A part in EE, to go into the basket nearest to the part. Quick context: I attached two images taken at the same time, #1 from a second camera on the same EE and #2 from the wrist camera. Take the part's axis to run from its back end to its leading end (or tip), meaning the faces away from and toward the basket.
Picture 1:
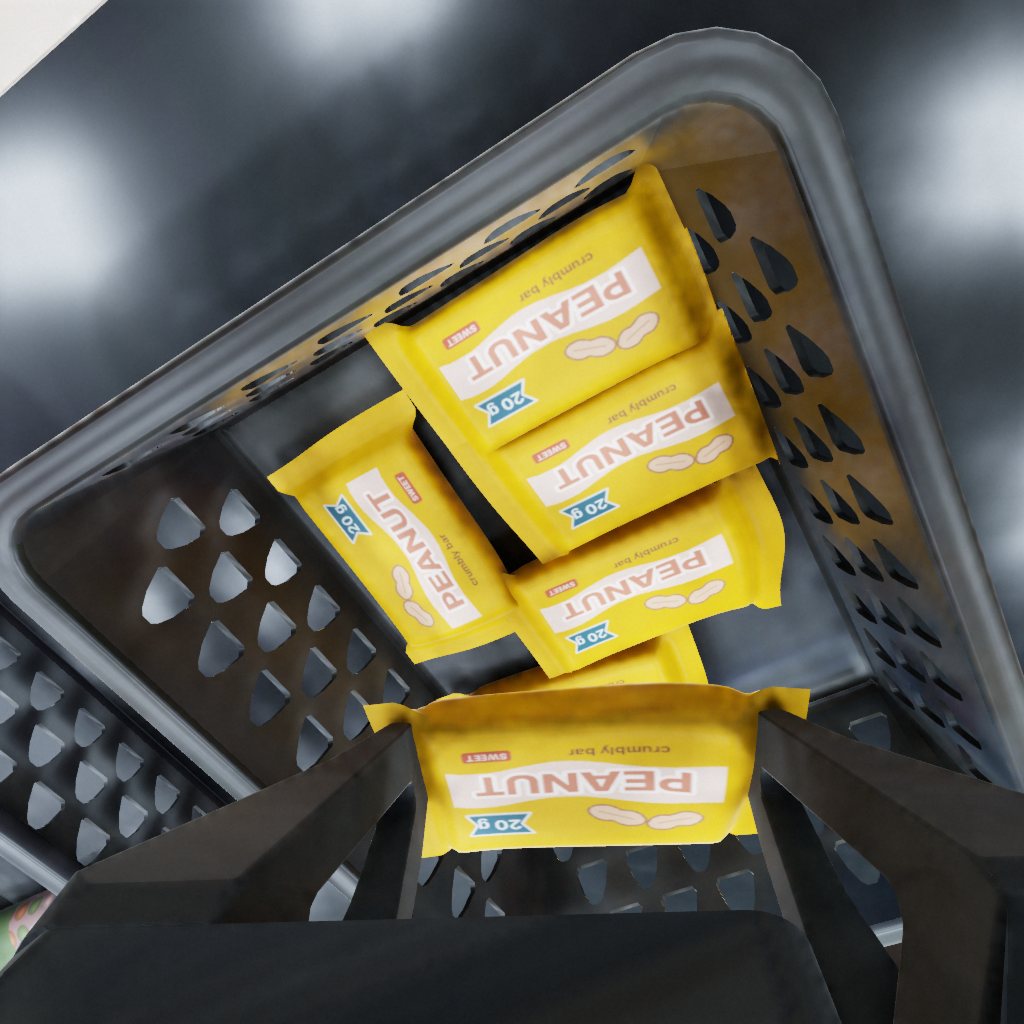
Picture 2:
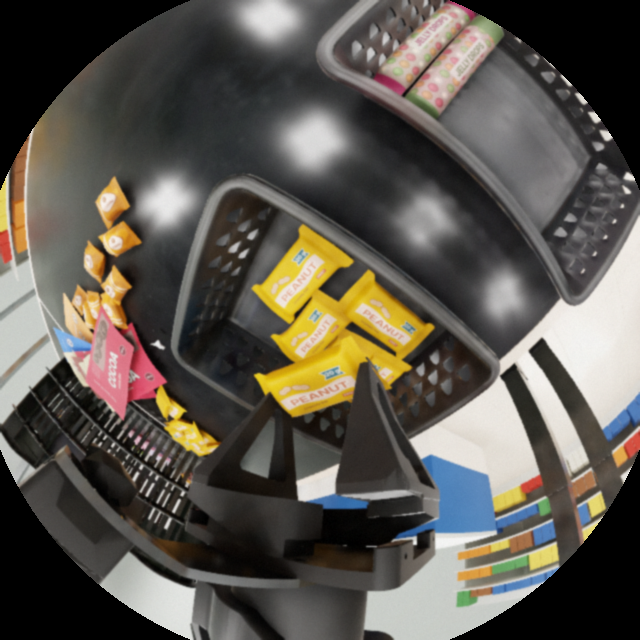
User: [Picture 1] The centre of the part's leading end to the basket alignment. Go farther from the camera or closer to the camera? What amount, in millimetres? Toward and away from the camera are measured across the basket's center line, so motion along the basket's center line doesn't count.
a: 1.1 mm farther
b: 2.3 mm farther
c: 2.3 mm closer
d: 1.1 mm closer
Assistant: a
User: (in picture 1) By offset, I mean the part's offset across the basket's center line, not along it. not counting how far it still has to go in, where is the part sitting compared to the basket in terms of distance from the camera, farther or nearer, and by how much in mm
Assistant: nearer, 1.1 mm
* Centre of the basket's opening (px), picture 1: (591, 735)
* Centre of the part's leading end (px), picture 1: (583, 744)
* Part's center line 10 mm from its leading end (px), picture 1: (584, 785)
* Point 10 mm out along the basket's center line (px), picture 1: (594, 775)
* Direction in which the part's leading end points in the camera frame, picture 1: [0.06, -0.50, 0.87]
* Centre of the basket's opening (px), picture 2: (316, 373)
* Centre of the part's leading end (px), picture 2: (318, 377)
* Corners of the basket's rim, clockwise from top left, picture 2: (227, 180), (497, 374), (361, 459), (175, 357)
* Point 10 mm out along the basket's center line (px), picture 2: (312, 384)
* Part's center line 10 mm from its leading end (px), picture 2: (315, 389)
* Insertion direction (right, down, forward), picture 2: [0.18, -0.51, 0.84]
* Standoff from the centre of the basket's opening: 3.2 mm
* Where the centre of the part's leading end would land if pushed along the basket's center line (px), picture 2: (319, 373)
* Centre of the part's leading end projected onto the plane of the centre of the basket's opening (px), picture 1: (582, 731)
